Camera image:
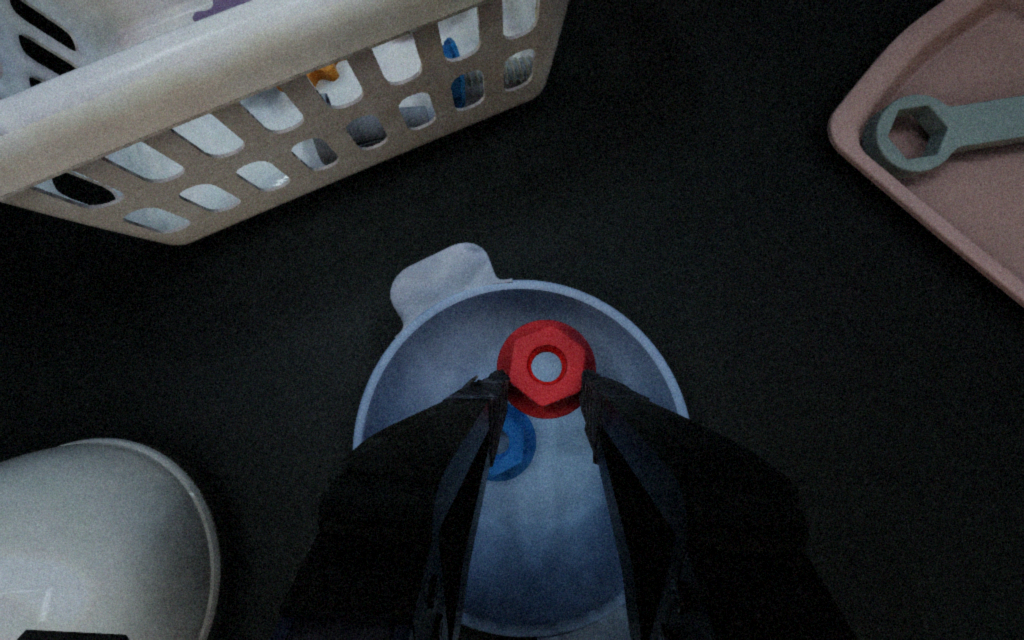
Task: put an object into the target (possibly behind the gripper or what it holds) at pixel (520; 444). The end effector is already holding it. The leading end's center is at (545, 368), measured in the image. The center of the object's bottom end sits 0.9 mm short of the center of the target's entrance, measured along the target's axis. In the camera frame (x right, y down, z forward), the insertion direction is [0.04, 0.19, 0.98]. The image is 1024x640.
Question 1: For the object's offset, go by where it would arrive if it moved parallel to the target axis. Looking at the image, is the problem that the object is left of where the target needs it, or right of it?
It's right of it.
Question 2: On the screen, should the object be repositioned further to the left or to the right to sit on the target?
It should be repositioned further to the left.
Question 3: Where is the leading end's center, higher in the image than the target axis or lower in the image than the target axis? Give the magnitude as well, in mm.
26 mm higher
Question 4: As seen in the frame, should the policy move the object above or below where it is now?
Below
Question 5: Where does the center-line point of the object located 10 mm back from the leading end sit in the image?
(546, 365)
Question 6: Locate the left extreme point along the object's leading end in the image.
(497, 368)
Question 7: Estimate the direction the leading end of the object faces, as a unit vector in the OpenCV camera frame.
[0.05, 0.21, 0.98]
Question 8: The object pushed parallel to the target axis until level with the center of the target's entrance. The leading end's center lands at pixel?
(545, 368)
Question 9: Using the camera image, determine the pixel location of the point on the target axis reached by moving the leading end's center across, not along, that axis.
(520, 444)
